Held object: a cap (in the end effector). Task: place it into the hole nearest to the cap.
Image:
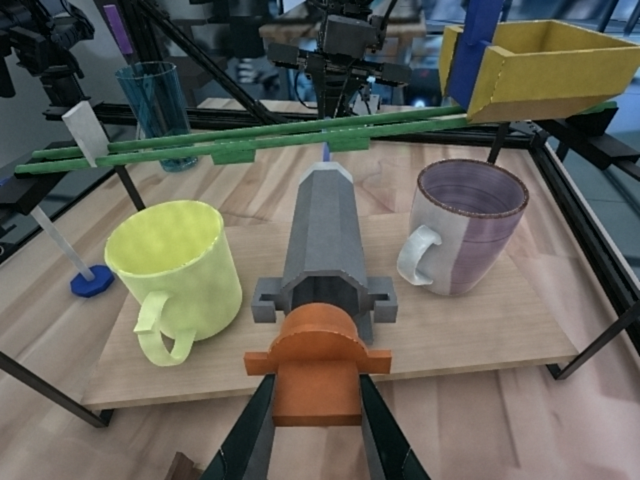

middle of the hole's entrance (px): x=324, y=302
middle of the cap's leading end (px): x=318, y=329
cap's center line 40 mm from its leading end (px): x=317, y=405
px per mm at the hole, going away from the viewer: 1.2
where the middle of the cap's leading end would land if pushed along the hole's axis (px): x=319, y=299
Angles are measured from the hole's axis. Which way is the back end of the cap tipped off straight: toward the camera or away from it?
The back end is tipped toward the camera.
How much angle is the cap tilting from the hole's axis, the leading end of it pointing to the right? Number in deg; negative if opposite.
-1
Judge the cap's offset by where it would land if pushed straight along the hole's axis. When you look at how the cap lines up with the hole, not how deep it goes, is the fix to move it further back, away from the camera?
Yes
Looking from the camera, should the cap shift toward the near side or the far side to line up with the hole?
Far side
